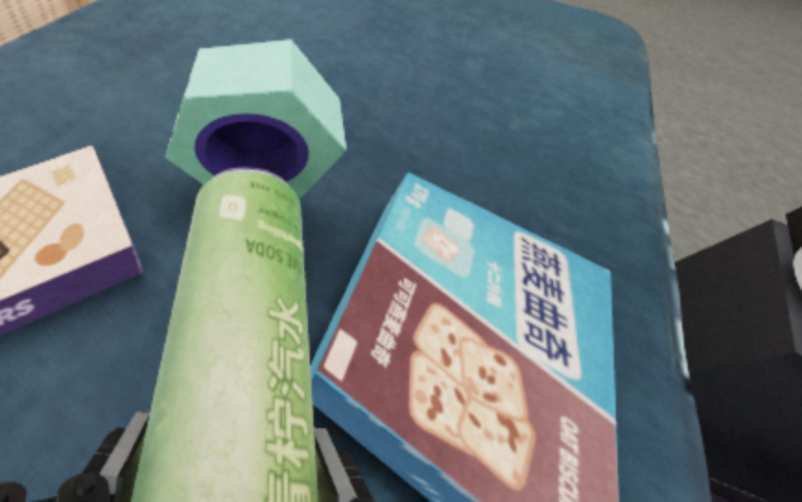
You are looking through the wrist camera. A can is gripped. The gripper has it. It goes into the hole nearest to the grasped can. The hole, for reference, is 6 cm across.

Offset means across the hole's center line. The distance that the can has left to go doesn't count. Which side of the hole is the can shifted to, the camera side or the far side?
The camera side, 7 mm.

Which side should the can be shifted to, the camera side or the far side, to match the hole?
The far side, 7 mm.

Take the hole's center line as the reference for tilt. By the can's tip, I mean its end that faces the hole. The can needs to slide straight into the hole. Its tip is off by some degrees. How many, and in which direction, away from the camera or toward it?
6 degrees, away from the camera.
